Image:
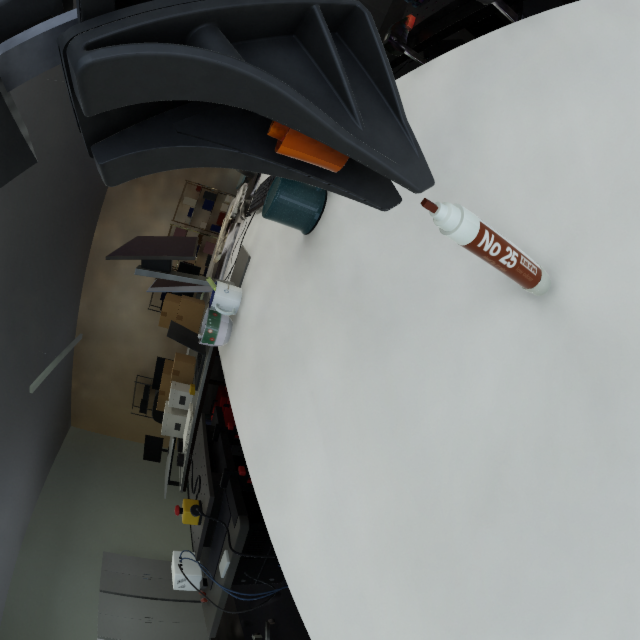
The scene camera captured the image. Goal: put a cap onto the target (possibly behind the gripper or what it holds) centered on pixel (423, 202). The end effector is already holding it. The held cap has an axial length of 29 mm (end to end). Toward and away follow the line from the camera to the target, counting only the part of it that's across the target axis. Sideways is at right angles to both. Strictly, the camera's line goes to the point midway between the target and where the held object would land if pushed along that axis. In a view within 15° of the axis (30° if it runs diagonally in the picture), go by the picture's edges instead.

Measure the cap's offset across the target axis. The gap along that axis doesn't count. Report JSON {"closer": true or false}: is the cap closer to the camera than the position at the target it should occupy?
{"closer": true}
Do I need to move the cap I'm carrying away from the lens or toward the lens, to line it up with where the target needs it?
I need to move it away from the lens.
